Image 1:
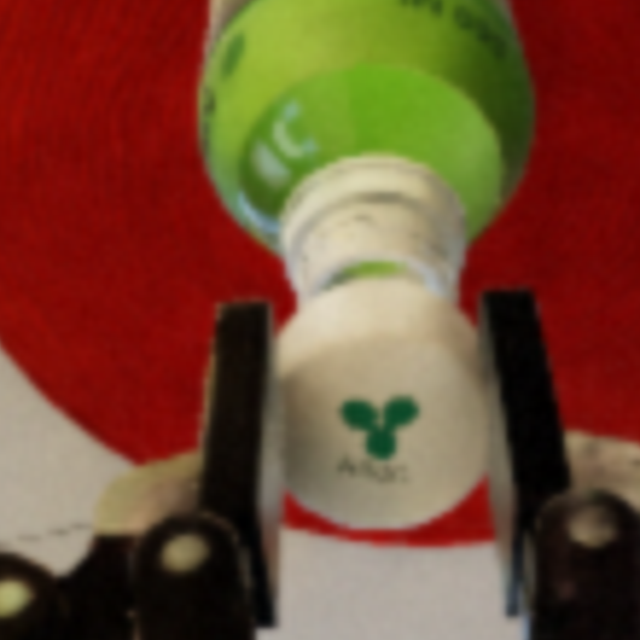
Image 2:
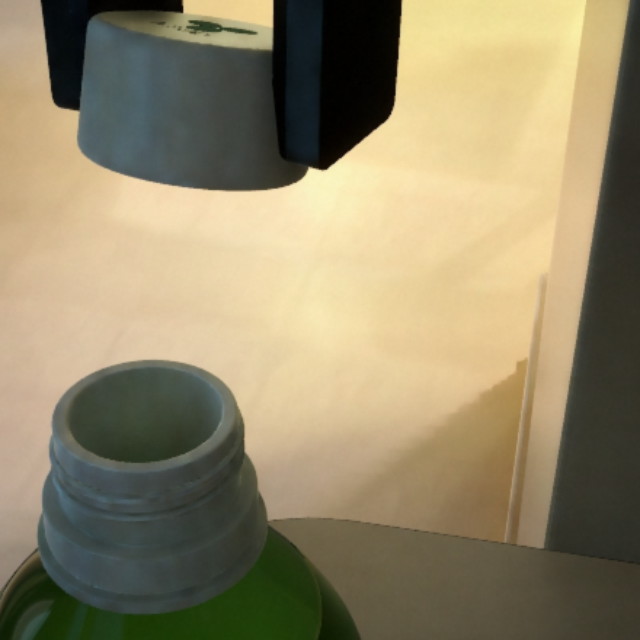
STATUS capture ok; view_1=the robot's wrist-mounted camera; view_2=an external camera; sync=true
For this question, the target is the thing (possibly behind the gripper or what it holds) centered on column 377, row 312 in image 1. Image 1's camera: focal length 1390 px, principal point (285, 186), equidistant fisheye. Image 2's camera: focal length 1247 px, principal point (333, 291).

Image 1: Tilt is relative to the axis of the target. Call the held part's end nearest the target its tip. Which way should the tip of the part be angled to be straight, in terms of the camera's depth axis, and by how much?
Toward the camera, 15.4°
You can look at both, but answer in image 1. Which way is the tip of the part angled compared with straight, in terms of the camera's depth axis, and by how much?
Away from the camera, 15.4°
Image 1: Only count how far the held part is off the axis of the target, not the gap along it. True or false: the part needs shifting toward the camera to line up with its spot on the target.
False
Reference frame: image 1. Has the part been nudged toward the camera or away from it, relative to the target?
Toward it
